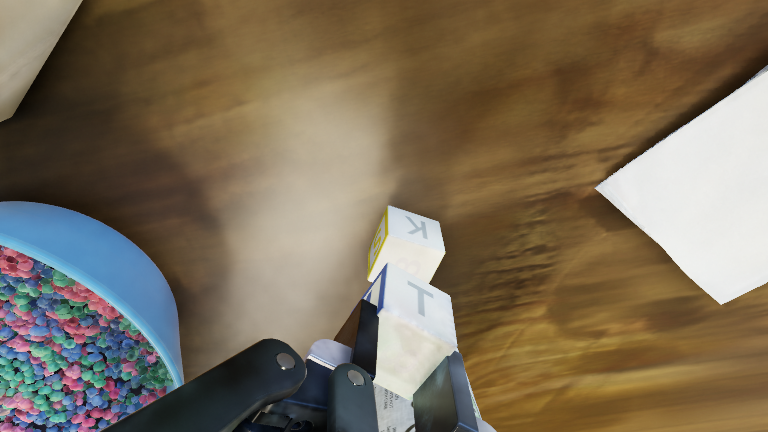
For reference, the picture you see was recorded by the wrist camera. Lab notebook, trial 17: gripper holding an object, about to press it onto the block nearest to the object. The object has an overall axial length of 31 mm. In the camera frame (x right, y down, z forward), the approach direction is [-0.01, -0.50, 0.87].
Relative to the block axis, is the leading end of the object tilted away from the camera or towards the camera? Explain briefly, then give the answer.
Leading end at (399, 304)
30 mm back along its center line: (398, 354)
If it were straight, that would be at (403, 362)
The difference has a component of 7.4 px towards the camera
At about 2.05 px/mm, that's 7.4 / 2.05 = 3.6 mm
Its tail end leans asin(3.6 / 30) = 7° that way, so its leading end points away from the camera
So: away
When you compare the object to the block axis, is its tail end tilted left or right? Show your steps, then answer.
Leading end at (399, 304)
30 mm back along its center line: (398, 354)
If it were straight, that would be at (403, 362)
The difference has a component of 3.9 px left
At about 2.89 px/mm, that's 3.9 / 2.89 = 1.3 mm
Its tail end leans asin(1.3 / 30) = 2° that way, so its leading end points right
So: left
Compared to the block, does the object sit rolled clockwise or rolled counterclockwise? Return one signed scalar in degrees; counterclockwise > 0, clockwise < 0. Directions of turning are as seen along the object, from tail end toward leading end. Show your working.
Across its leading end, its midline runs from (368, 287) to (430, 321)
Matched to the block, that would run from (365, 292) to (433, 316)
So it's rolled about 10° clockwise
So: -10
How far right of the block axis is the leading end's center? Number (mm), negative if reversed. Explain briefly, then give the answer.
Leading end at (399, 304), block at (405, 267)
Gap along the axis ≈ 34.7 mm
Pushed straight on, it lands at (397, 255)
Its miss has a component of 7.9 px left
Scale that way ≈ 2.11 px/mm
Offset = 7.9 / 2.11 = 3.7 mm
So: -3.7
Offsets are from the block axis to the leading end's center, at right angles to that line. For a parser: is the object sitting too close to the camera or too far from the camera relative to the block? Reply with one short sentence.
It is too close to the camera.
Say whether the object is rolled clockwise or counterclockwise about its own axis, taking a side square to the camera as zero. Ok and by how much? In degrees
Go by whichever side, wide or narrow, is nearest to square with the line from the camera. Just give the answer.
clockwise, 31°
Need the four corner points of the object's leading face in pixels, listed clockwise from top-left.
(387, 259), (451, 295), (411, 345), (349, 313)
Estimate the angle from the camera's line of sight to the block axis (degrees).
37°
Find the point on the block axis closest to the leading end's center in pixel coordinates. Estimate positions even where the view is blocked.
(409, 317)
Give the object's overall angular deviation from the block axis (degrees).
7°
